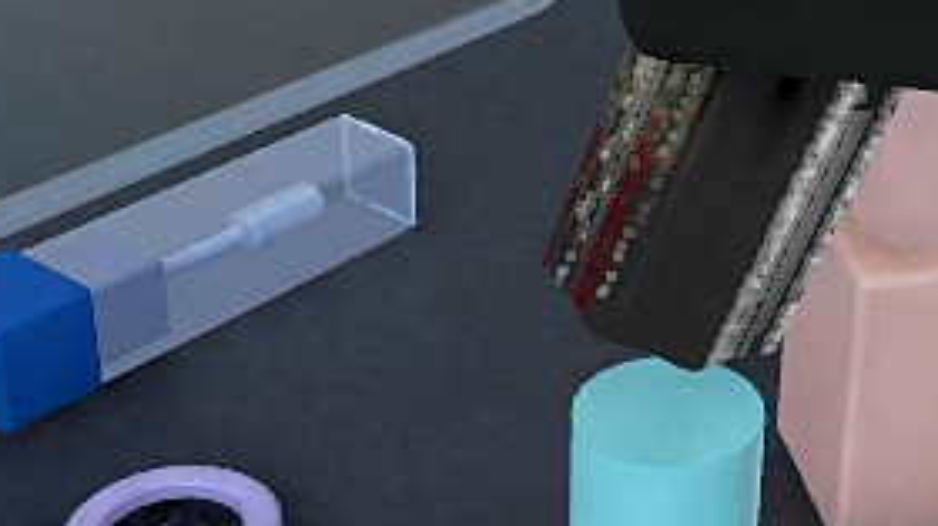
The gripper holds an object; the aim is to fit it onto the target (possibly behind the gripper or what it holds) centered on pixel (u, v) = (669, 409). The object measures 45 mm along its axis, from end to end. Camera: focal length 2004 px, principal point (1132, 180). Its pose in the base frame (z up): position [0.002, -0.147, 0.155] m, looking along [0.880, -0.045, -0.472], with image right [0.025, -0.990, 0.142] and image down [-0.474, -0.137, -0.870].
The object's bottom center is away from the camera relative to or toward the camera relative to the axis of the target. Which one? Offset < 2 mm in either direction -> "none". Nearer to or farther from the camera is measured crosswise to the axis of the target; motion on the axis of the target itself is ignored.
none
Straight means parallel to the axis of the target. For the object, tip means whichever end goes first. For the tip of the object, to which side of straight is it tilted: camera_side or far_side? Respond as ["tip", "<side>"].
["tip", "far_side"]
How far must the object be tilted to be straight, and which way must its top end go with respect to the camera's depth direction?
10 degrees, top end away from the camera
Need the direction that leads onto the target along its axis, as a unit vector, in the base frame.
[0.00, 0.00, -1.00]
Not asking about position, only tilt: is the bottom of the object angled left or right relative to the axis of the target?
Left
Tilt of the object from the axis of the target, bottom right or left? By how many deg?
16 degrees left
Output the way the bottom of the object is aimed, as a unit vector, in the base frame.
[0.11, 0.31, -0.94]
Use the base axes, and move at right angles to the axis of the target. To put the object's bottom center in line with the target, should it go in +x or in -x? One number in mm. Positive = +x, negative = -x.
0.4
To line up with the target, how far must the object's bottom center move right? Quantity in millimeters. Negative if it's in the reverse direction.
0.2
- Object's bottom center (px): (670, 276)
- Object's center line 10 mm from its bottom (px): (725, 154)
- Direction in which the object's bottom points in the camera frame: [-0.44, 0.73, 0.53]
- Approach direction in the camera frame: [-0.14, 0.87, 0.47]
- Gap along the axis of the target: 10.1 mm
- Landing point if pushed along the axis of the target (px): (665, 412)
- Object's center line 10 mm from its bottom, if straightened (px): (676, 130)
